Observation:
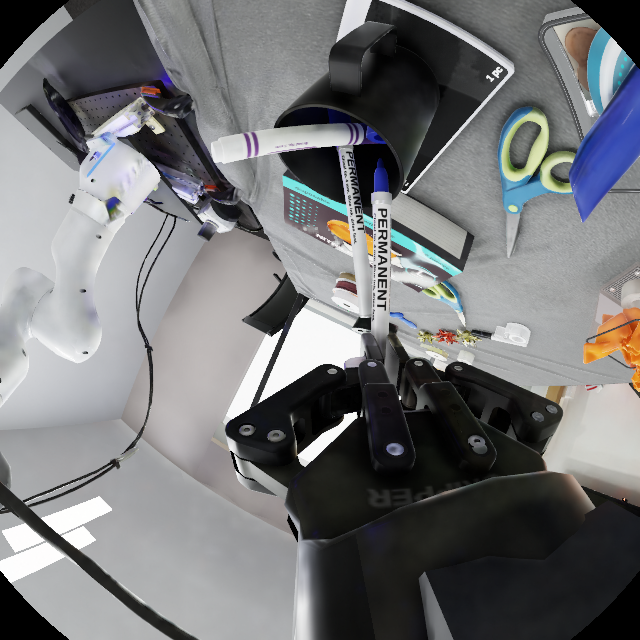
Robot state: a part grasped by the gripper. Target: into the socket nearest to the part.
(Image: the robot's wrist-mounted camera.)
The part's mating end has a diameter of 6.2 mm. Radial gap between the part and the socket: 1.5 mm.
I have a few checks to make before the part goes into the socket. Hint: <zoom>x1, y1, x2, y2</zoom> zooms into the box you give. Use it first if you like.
<zoom>320, 100, 420, 200</zoom>
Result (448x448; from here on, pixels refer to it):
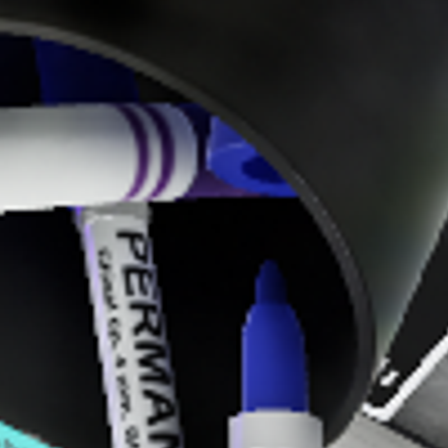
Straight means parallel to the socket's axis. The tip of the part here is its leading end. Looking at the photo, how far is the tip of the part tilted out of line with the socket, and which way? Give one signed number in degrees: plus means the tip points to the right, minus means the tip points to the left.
-6°
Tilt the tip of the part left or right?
Right
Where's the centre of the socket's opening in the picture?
x=277, y=171
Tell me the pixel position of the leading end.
x=269, y=262
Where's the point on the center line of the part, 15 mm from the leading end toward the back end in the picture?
x=273, y=365
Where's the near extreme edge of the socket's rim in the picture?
x=278, y=157
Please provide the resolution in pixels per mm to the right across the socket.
7.4
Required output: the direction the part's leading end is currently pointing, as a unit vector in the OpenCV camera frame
[0.00, -0.98, -0.19]
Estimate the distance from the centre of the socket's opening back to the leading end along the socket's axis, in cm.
1.5
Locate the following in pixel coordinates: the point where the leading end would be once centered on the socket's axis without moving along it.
x=271, y=268
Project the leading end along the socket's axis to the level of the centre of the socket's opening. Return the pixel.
x=275, y=164
